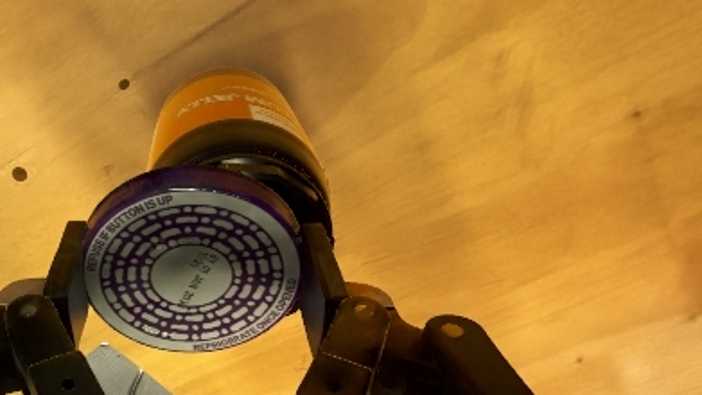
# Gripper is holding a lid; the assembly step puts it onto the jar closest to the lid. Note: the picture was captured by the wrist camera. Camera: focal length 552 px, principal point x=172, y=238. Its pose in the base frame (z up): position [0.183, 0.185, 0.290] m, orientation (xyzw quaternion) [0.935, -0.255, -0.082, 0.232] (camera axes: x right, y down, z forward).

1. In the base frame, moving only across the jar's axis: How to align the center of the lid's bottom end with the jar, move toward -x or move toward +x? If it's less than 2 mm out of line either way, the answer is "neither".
+x

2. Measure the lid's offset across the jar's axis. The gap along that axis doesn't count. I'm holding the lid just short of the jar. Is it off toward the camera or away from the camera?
It's off toward the camera.

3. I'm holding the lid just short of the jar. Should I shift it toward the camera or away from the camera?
I should shift it away from the camera.

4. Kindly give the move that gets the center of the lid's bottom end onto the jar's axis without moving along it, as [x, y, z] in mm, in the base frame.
[11.4, -12.8, 0.0]

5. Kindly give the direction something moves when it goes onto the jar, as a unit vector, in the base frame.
[0.00, 0.00, -1.00]

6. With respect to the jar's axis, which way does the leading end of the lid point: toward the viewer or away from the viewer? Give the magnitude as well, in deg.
Toward, 10°

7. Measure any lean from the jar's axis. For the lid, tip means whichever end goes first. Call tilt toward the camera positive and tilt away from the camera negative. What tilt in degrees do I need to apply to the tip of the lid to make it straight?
-10°
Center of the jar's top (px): x=241, y=255
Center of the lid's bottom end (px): x=191, y=259
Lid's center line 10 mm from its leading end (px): x=191, y=281
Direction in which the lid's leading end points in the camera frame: [0.02, -0.62, 0.79]
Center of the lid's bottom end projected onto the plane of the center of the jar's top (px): x=191, y=241
